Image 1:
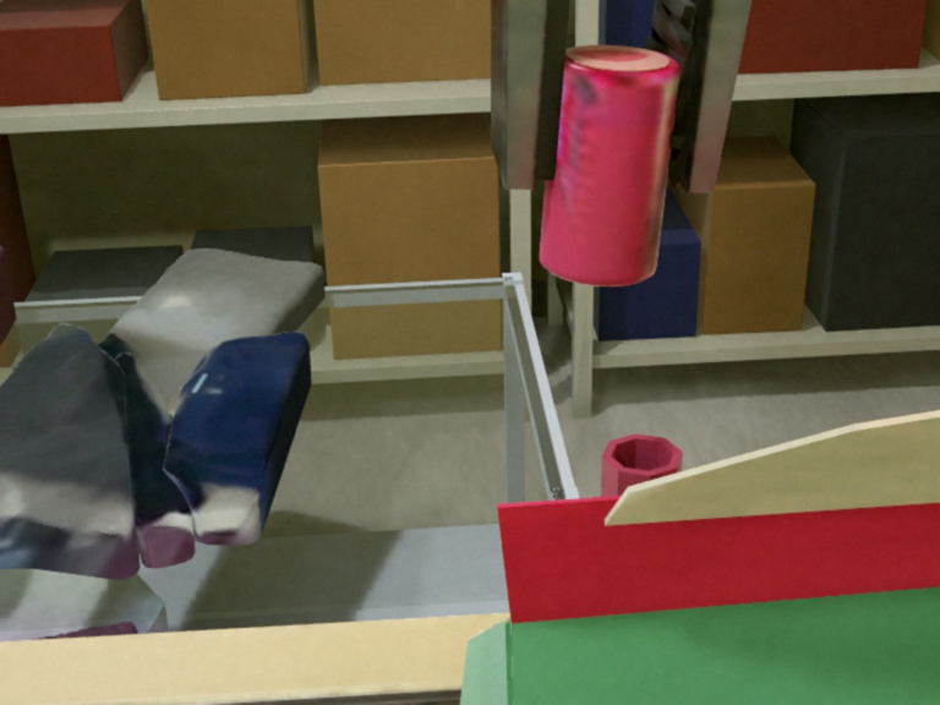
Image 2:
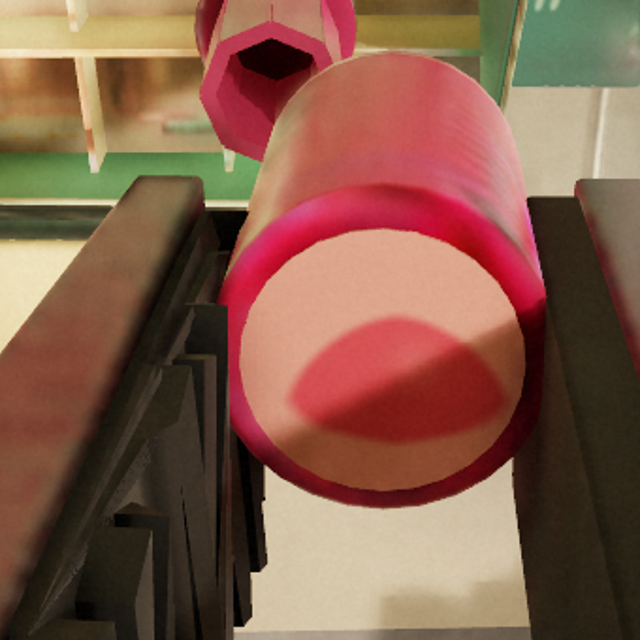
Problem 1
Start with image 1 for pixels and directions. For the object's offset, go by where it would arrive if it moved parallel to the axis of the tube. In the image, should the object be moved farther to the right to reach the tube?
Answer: Yes
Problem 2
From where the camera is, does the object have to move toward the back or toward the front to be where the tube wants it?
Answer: back
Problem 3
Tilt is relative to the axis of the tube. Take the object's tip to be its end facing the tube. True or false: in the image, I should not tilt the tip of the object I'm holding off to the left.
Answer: True
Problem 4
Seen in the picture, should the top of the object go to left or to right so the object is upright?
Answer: left
